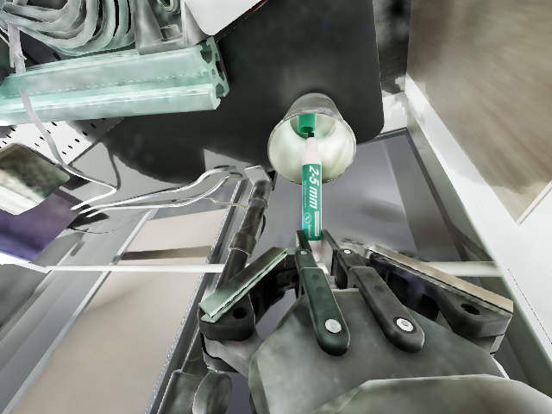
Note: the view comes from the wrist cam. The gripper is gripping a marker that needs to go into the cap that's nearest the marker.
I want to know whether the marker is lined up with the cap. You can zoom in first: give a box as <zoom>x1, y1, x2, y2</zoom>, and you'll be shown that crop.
<zoom>240, 90, 340, 190</zoom>
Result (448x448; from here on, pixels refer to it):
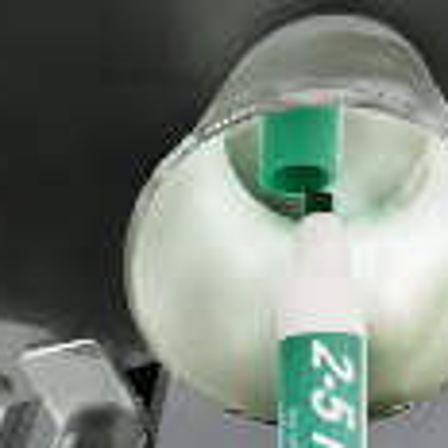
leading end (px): [317, 187]
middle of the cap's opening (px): [298, 179]
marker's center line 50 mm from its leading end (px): [317, 438]
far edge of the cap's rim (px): [298, 193]
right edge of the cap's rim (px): [329, 177]
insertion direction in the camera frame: [0.03, -1.00, 0.08]
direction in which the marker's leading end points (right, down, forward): [0.00, -1.00, 0.02]
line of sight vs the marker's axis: 68°
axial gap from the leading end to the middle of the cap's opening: 4 mm
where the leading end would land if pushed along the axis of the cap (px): [317, 168]
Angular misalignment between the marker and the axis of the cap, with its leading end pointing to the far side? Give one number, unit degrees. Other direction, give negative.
-4
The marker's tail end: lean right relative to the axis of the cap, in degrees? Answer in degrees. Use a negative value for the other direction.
1
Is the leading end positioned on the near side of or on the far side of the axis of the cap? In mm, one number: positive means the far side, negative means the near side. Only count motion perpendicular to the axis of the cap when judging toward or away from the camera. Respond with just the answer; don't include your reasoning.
-4
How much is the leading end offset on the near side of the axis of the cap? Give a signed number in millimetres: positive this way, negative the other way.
4
